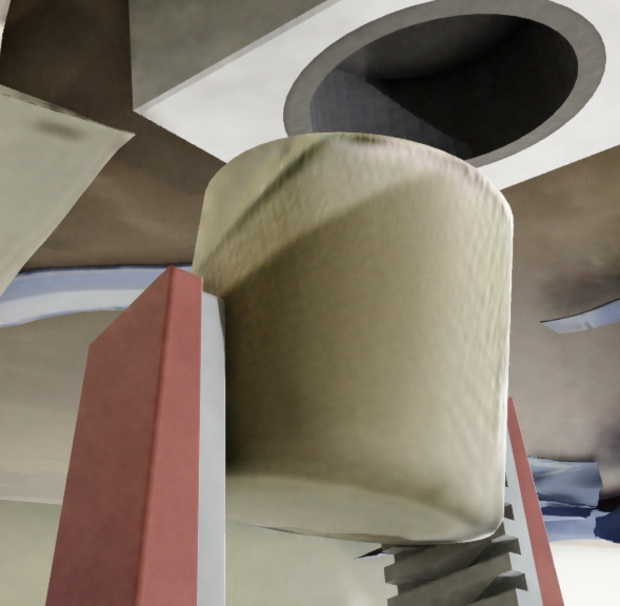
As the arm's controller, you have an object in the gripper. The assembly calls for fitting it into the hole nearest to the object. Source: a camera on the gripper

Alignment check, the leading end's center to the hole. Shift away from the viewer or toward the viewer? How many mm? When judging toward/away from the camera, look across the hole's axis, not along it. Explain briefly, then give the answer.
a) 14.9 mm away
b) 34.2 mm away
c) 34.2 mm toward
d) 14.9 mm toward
Leading end at (355, 211), hole at (440, 101)
Gap along the axis ≈ 22.6 mm
Pushed straight in, it lands at (334, 62)
Its miss has a component of 60.1 px toward the viewer
Scale that way ≈ 4.04 px/mm
Offset = 60.1 / 4.04 = 14.9 mm
Answer: a

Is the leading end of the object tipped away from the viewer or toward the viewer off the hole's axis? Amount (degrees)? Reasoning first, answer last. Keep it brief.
If it were straight, the object would be seen about 64° from end-on
It's seen about 61° from end-on
Its rear end leans 64 - 61 = 3° toward the viewer, so its leading end points away from the viewer
Answer: 3° away

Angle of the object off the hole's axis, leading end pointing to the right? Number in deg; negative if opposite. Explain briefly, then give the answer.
Leading end at (355, 211)
30 mm back along its center line: (330, 445)
If it were straight, that would be at (388, 448)
The difference has a component of 55.5 px to the left
At about 8.87 px/mm, that's 55.5 / 8.87 = 6.3 mm
Its rear end leans asin(6.3 / 30) = 12° that way, so its leading end points to the right
Answer: 12
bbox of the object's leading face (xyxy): [207, 126, 513, 276]
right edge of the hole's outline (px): (577, 74)
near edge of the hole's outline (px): (433, 19)
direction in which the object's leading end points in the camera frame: [0.14, -0.92, 0.37]
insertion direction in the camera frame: [-0.08, -0.93, 0.37]
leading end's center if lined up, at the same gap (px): (466, 241)
